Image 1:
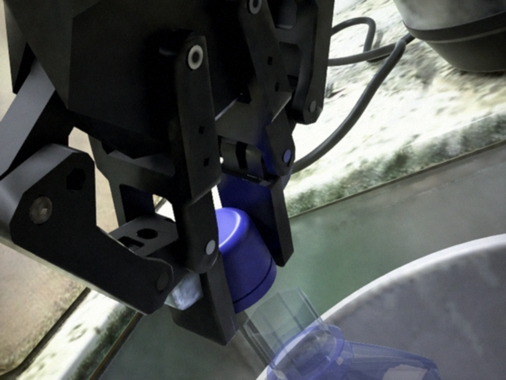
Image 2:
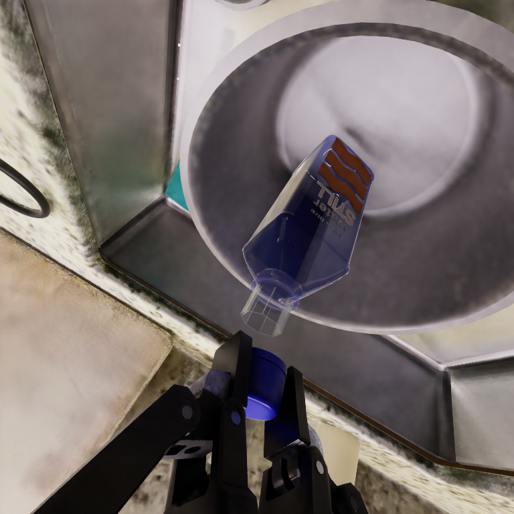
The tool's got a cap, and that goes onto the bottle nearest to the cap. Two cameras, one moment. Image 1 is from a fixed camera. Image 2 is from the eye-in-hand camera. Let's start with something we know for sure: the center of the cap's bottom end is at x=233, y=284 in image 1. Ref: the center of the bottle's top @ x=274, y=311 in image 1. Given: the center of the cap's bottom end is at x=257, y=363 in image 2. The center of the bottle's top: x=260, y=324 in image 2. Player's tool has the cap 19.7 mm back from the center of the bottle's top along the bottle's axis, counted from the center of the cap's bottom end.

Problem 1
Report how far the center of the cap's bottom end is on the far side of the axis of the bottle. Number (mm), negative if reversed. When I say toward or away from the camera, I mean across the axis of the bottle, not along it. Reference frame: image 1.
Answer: -5.4

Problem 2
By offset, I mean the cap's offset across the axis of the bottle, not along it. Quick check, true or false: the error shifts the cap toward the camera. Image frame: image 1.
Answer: True

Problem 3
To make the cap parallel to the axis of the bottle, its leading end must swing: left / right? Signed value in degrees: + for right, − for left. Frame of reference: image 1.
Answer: +5

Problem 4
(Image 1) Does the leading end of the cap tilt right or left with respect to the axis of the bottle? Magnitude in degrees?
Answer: Left, 5°

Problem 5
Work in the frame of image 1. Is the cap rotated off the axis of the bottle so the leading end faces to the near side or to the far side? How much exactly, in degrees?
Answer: Far side, 11°

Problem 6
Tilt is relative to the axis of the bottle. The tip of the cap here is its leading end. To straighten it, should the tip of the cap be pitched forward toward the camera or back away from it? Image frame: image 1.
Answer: The tip should be pitched forward toward the camera.
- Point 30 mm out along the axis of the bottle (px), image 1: x=229, y=245
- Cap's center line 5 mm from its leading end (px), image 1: x=227, y=273
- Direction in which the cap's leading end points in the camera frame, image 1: [0.39, 0.79, 0.47]
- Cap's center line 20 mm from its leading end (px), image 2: x=247, y=402
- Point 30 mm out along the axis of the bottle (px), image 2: x=236, y=373
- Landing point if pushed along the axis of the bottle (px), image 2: x=271, y=332
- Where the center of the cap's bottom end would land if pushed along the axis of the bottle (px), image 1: x=263, y=327

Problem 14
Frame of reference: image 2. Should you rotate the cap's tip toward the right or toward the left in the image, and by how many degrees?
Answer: Toward the right, 8°

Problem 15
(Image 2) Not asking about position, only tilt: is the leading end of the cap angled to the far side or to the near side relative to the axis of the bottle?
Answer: Far side

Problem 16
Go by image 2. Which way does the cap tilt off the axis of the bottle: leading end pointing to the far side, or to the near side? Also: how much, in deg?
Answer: Far side, 10°
